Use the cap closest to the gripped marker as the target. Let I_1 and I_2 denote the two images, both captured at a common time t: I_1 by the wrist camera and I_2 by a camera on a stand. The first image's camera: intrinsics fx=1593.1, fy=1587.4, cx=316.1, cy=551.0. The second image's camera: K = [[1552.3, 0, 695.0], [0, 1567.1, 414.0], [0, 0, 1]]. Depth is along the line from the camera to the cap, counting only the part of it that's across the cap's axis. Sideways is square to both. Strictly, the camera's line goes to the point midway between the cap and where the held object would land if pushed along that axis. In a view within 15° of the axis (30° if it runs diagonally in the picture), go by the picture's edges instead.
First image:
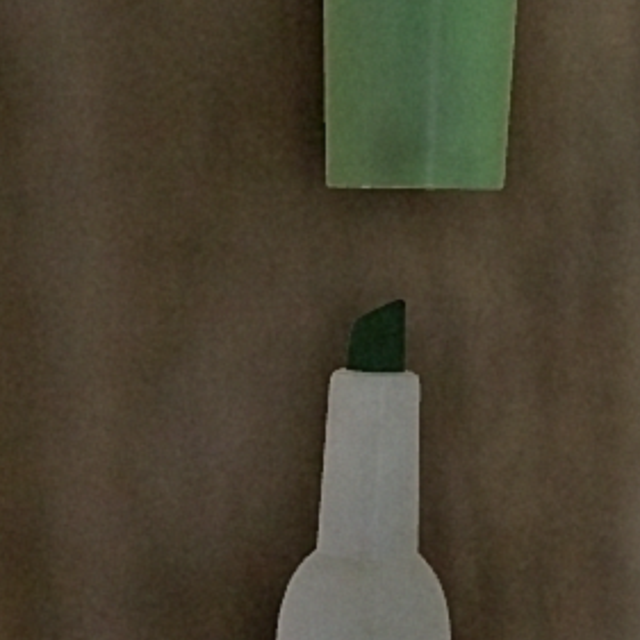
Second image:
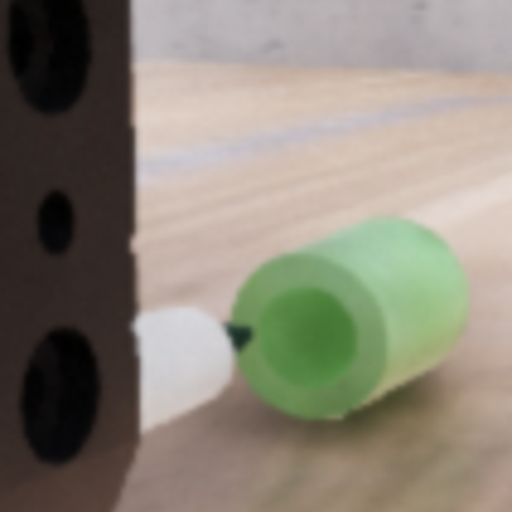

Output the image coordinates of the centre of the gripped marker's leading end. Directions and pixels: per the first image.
(387, 298)
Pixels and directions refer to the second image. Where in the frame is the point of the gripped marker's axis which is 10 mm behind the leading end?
(180, 356)
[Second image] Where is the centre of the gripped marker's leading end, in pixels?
(238, 337)
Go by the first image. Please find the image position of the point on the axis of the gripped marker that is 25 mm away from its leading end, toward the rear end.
(375, 573)
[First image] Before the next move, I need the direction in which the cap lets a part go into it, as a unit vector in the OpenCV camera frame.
[0.02, -0.98, -0.22]
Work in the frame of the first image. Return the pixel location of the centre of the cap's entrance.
(414, 187)
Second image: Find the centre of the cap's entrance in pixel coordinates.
(307, 337)
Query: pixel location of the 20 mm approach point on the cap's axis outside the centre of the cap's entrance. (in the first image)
(408, 411)
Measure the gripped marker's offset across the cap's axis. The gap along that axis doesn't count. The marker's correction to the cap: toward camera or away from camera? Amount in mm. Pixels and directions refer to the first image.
Away from camera, 1.8 mm.
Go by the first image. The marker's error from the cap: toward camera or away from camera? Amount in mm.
Toward camera, 1.8 mm.
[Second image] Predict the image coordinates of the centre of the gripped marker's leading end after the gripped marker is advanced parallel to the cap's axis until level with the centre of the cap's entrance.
(284, 317)
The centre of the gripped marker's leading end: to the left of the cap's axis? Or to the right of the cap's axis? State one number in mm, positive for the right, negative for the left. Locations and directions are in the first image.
-2.1
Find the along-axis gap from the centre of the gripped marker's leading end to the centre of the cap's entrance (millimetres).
9.6 mm
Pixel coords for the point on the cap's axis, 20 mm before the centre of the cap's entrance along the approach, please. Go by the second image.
(207, 385)
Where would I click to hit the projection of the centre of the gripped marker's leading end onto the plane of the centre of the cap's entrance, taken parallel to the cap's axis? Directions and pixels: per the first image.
(390, 187)
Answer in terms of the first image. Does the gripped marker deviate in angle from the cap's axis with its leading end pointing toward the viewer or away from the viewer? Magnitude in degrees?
Away, 2.5°
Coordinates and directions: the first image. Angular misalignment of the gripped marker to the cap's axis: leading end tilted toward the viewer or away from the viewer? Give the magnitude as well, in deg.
Away, 2.5°
